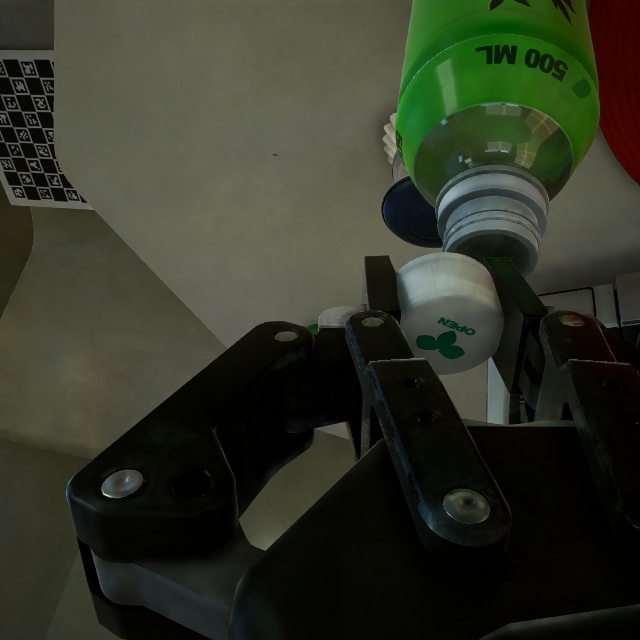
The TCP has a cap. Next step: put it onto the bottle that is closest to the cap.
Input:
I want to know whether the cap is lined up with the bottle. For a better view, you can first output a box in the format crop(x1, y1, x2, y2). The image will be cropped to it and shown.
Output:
crop(270, 100, 610, 440)
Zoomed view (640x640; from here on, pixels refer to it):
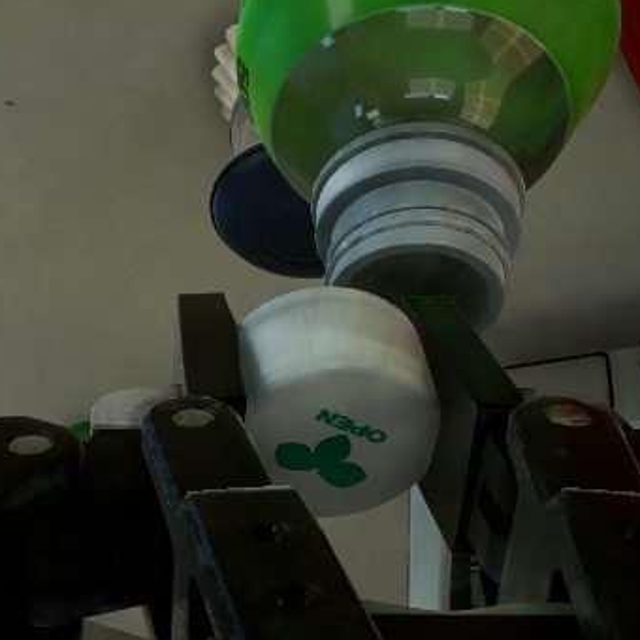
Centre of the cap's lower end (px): (316, 366)
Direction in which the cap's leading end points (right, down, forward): [0.01, -0.67, 0.74]
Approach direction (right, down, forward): [0.17, -0.82, 0.55]
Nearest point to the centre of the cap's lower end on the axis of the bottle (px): (413, 369)
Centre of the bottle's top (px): (414, 301)
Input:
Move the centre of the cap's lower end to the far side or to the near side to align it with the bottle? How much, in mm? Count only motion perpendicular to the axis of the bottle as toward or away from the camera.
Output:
0 mm
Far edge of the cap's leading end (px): (320, 440)
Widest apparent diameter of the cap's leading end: 209 px
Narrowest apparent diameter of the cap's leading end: 155 px
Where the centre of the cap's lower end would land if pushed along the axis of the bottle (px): (321, 299)
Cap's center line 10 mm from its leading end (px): (326, 412)
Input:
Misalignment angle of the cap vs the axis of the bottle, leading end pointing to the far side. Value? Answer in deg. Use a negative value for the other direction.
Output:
13
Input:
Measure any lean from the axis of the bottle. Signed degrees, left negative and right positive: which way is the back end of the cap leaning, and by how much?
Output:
+11°
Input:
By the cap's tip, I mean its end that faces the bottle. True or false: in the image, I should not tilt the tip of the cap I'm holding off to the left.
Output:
True
